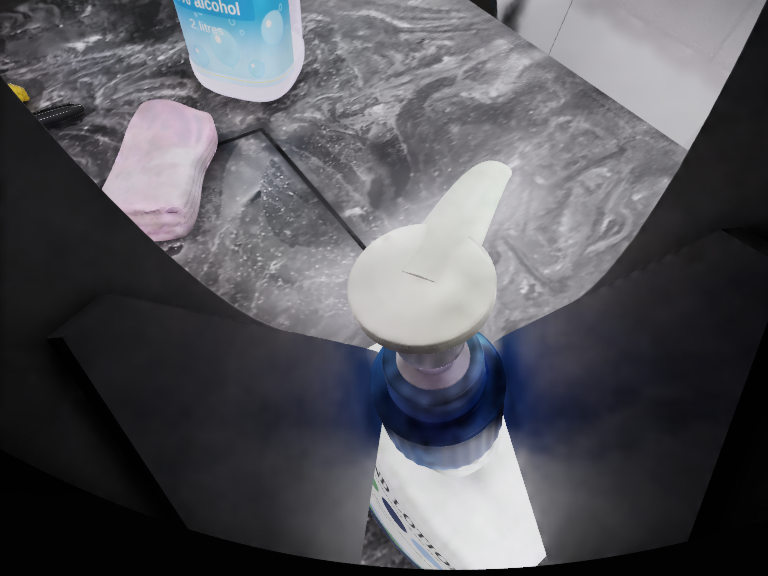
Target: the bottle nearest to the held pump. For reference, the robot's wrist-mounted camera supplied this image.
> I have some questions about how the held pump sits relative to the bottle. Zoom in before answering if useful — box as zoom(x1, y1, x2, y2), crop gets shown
zoom(250, 126, 700, 576)
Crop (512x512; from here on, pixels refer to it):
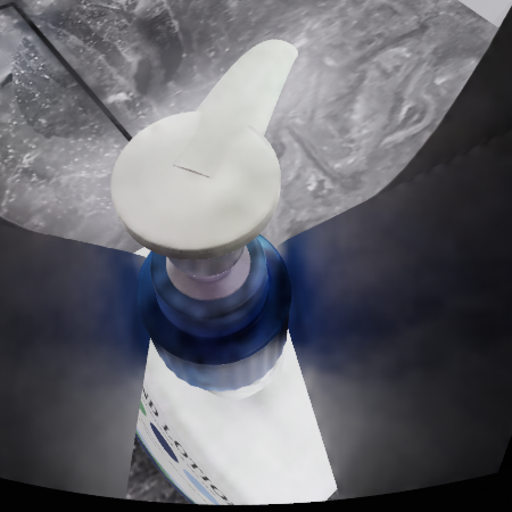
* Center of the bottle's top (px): (239, 341)
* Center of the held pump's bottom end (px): (218, 322)
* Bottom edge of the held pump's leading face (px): (223, 393)
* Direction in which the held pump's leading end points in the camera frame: [0.17, 0.58, 0.80]

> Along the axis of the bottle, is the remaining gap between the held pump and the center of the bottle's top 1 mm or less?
No
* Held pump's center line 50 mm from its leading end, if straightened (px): (293, 220)
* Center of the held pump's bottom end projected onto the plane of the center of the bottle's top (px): (197, 352)

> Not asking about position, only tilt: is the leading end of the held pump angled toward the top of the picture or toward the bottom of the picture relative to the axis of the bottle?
Down

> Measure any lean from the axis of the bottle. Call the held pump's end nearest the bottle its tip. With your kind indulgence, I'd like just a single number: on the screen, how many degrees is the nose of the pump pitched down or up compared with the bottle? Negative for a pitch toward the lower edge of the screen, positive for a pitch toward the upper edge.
-4°

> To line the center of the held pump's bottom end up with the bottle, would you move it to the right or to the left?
Right

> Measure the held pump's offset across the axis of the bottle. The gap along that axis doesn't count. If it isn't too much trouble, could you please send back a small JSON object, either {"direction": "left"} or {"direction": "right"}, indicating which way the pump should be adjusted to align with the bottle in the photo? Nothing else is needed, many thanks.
{"direction": "right"}

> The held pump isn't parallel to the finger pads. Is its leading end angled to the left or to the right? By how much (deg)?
0 deg

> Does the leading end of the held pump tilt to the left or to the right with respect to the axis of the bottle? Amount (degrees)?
Right, 15 deg

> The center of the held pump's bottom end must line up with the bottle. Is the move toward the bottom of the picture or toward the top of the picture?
Up

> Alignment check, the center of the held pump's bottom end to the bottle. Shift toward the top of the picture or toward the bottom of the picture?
Up
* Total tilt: 16 deg
